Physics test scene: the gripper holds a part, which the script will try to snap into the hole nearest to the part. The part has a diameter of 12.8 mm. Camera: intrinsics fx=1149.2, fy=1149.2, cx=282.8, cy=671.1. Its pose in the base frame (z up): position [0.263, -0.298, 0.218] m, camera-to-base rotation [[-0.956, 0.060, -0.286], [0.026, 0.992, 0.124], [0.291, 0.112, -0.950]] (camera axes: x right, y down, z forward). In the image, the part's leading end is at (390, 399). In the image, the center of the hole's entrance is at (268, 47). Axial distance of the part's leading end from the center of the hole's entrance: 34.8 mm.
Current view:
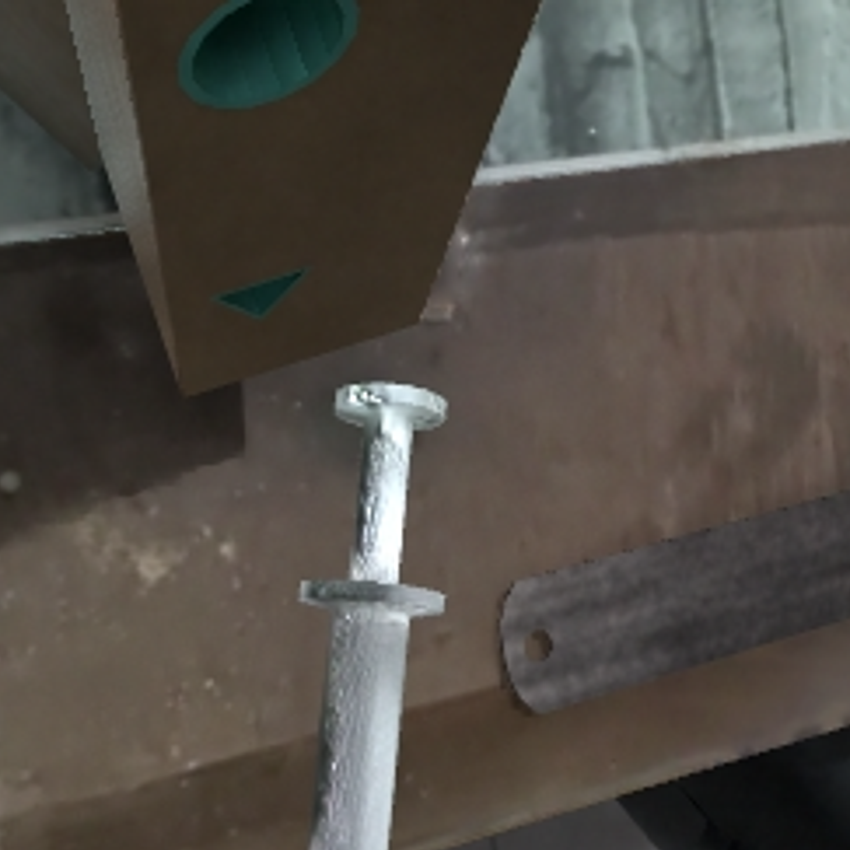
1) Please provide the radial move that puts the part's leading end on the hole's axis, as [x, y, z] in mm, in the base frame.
[0.0, 0.0, 0.1]
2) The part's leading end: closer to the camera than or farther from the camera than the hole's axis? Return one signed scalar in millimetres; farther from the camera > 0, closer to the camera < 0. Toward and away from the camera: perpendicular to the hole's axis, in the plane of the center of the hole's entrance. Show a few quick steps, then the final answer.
Leading end at (390, 399), hole at (268, 47)
Gap along the axis ≈ 34.8 mm
Pushed straight in, it lands at (268, 48)
Its miss has a component of 0.3 px farther from the camera
Scale that way ≈ 6.33 px/mm
Offset = 0.3 / 6.33 = 0.0 mm
Answer: 0.0
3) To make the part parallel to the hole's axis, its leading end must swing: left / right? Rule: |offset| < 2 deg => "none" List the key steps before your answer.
Leading end at (390, 399)
30 mm back along its center line: (357, 732)
If it were straight, that would be at (500, 716)
The difference has a component of 139.4 px left
At about 11.34 px/mm, that's 139.4 / 11.34 = 12.3 mm
Its tail end leans asin(12.3 / 30) = 24° that way, so its leading end points right
Answer: left
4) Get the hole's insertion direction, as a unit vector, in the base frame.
[0.22, -0.94, -0.27]
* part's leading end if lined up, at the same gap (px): (390, 399)
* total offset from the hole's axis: 0.1 mm
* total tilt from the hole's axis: 24 deg
